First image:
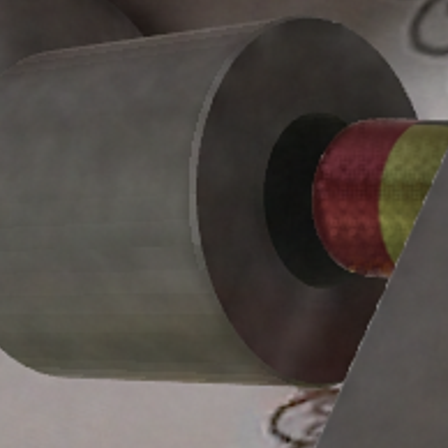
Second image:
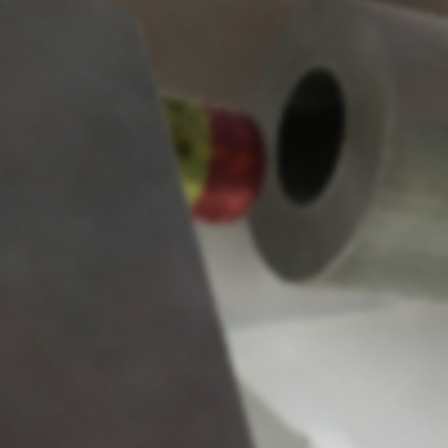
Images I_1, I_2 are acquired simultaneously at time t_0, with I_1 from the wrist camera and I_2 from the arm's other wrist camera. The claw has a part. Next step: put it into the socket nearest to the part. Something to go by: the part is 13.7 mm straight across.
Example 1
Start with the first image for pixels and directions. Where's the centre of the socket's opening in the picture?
x=322, y=199
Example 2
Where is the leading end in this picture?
x=342, y=195
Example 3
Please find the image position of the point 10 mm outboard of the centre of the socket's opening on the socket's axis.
x=409, y=195
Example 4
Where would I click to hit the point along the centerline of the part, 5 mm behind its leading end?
x=387, y=198
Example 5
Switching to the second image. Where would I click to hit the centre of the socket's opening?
x=309, y=136
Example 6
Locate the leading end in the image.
x=248, y=171
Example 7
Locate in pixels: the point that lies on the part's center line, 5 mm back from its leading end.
x=212, y=164
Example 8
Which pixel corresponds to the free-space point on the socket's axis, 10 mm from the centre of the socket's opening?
x=234, y=121
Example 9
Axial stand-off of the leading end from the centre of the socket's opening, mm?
7 mm
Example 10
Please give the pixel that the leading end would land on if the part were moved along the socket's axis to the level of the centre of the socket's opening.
x=299, y=180
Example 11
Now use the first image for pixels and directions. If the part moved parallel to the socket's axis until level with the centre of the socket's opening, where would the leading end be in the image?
x=284, y=198
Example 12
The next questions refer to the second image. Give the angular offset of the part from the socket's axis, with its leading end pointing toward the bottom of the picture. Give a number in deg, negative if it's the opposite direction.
1
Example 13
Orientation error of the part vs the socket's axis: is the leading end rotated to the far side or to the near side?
Far side
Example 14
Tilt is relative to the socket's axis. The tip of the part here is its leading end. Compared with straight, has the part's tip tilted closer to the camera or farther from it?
Farther from the camera.
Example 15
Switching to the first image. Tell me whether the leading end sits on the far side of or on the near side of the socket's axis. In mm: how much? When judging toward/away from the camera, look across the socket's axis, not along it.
Near side, 5 mm
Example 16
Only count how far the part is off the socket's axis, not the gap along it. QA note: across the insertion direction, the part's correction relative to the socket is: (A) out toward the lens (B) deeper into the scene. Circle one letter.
B
